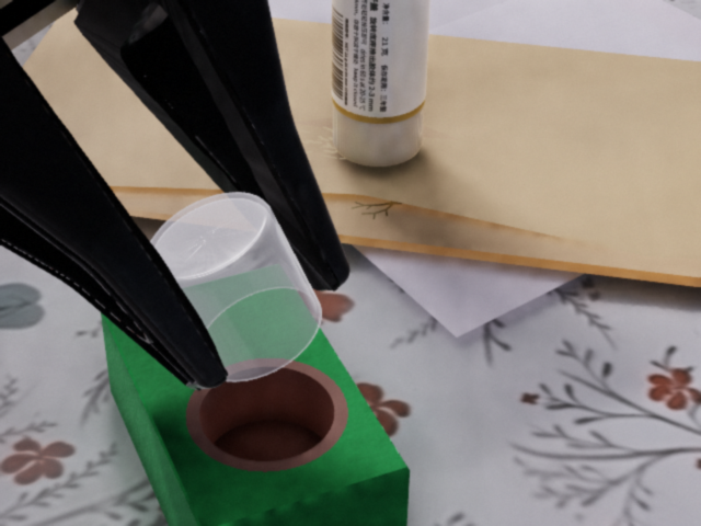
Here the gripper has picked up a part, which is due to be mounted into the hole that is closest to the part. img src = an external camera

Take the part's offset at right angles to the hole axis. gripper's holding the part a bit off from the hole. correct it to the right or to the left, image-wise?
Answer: to the right
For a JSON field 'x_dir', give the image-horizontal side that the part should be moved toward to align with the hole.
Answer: right
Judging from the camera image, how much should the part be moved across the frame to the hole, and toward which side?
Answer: 1.0 mm toward the right
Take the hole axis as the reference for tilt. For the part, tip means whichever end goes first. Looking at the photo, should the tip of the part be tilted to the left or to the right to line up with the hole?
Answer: To the left.
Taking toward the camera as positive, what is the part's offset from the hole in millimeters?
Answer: -2.0 mm
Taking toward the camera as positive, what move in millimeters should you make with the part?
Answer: 2.0 mm
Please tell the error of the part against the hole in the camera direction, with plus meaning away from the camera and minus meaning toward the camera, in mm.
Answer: +2.0 mm
